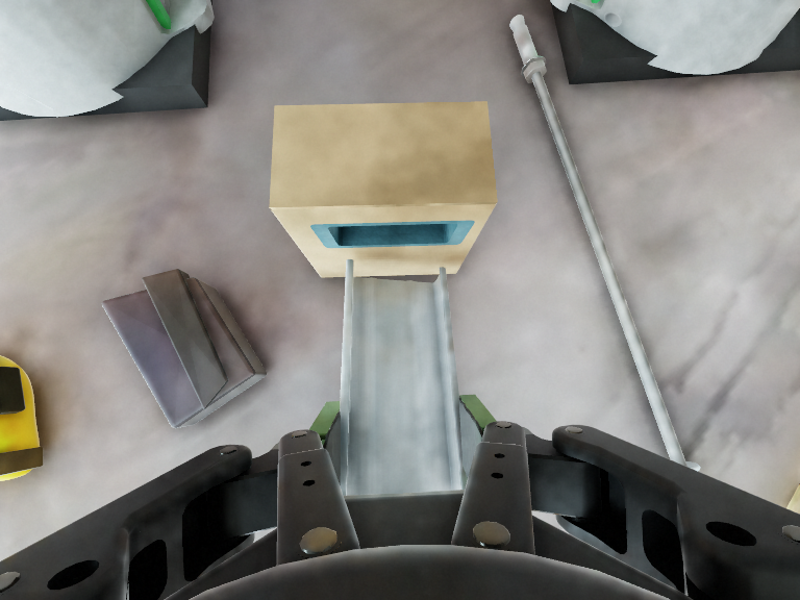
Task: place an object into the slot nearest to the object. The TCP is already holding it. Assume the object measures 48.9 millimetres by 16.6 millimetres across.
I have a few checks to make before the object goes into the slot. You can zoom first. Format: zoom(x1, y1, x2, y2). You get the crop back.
zoom(180, 130, 610, 560)
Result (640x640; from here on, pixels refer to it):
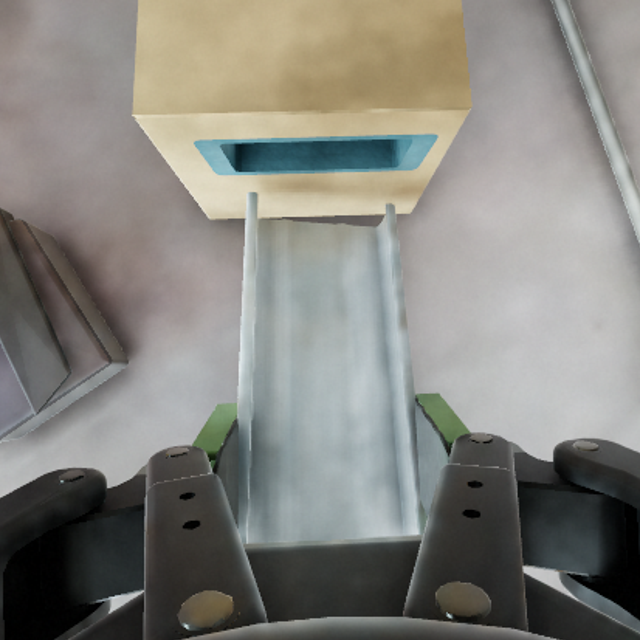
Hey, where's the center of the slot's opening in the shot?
(316, 156)
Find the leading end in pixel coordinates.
(319, 211)
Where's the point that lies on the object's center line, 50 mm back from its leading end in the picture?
(323, 357)
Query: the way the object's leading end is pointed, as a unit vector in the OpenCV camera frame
[-0.03, -0.89, 0.45]
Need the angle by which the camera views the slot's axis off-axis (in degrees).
67 degrees
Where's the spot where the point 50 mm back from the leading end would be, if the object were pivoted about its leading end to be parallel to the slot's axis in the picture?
(323, 363)
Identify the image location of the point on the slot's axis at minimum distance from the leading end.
(317, 186)
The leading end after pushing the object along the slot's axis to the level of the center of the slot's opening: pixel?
(318, 184)
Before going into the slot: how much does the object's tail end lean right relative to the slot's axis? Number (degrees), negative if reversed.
0
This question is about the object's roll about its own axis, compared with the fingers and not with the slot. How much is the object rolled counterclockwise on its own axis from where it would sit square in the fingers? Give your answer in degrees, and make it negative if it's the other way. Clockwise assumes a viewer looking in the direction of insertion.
-12
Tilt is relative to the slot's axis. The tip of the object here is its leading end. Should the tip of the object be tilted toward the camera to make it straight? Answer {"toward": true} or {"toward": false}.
{"toward": true}
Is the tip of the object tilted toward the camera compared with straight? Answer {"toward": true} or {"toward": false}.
{"toward": false}
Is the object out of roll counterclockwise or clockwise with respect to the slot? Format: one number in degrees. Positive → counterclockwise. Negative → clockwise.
-11
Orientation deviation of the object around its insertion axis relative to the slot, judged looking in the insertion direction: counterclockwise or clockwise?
clockwise
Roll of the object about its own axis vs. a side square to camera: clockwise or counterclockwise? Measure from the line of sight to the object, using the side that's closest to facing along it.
Clockwise
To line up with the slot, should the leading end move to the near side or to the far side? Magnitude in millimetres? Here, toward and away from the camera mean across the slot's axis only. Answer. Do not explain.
Near side, 24.1 mm
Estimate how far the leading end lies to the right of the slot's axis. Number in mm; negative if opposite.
0.2
